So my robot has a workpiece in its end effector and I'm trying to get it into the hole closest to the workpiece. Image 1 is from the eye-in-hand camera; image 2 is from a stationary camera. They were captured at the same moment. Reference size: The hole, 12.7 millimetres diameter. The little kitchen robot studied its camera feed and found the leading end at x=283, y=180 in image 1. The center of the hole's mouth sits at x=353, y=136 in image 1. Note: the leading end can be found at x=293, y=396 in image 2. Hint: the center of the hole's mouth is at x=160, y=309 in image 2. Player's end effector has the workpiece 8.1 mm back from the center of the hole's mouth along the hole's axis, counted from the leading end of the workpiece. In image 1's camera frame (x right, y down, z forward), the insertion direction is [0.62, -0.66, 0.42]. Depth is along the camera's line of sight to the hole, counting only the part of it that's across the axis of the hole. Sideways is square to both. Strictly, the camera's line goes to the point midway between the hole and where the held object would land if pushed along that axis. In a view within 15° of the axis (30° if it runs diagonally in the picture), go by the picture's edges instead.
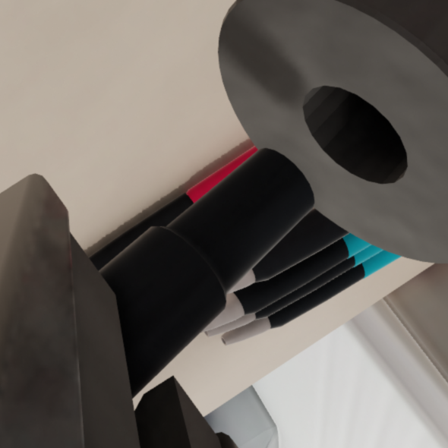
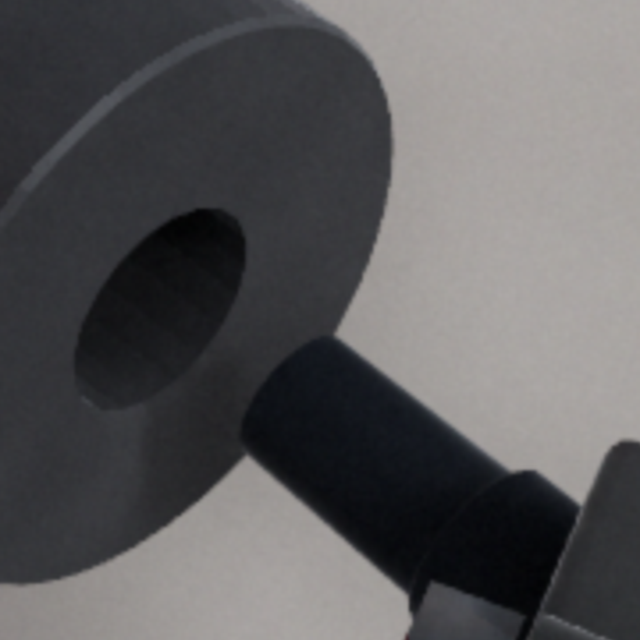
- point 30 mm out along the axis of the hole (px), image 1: x=160, y=349
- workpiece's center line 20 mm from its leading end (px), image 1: x=140, y=310
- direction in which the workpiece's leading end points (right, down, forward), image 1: [0.68, -0.60, 0.43]
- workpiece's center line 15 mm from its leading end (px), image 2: x=492, y=560
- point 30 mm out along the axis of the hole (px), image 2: x=563, y=610
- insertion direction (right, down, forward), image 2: [-0.72, -0.52, 0.47]
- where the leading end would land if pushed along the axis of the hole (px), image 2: x=187, y=317
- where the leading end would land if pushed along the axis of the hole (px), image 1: x=331, y=128
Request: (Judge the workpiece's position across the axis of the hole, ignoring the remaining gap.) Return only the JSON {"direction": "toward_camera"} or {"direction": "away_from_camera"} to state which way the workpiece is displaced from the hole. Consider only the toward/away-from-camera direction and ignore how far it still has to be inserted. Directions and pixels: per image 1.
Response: {"direction": "away_from_camera"}
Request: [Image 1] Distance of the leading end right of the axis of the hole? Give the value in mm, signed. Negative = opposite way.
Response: -2.2
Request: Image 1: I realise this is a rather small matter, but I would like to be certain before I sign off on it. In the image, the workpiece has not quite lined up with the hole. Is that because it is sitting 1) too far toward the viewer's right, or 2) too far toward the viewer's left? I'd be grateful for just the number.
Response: 2
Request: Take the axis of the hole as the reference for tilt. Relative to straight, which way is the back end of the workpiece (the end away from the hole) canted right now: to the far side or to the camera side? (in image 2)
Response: Far side
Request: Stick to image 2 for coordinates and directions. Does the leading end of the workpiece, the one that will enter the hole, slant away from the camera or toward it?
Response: toward
